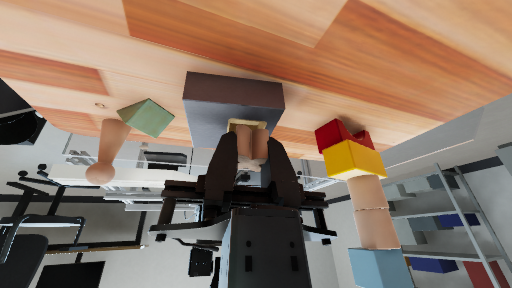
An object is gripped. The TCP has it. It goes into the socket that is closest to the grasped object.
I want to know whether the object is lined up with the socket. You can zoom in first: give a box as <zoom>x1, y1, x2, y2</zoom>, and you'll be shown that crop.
<zoom>190, 90, 290, 190</zoom>
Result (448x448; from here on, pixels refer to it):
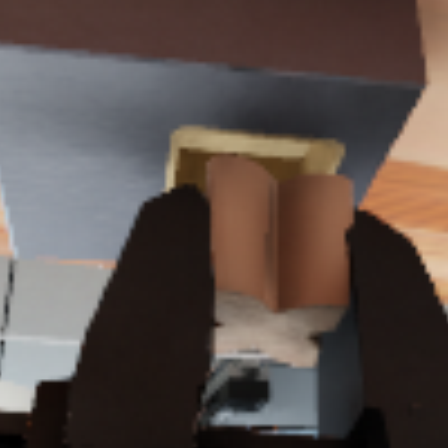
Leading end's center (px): (267, 204)
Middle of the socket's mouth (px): (250, 180)
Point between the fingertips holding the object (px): (268, 242)
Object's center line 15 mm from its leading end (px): (266, 279)
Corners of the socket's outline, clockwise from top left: (181, 131), (343, 143), (308, 220), (169, 212)
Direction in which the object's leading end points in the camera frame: [0.00, -0.86, 0.51]
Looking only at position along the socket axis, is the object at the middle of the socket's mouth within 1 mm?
No
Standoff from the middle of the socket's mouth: 8 mm
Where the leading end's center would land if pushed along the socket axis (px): (266, 165)
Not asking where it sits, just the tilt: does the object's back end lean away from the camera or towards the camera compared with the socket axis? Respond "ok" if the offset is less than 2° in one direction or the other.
Towards
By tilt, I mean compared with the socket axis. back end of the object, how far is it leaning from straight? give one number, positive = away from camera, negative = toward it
-4°
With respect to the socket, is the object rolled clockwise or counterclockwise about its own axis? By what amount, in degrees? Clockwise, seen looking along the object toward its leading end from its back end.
5° clockwise
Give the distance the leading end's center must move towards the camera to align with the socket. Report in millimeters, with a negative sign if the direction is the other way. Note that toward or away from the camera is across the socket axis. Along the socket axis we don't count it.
-5
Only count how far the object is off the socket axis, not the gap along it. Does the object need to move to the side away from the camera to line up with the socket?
Yes
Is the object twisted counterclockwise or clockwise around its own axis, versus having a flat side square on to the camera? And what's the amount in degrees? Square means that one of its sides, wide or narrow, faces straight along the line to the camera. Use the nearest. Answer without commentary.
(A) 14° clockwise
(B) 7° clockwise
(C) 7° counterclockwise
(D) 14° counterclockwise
A
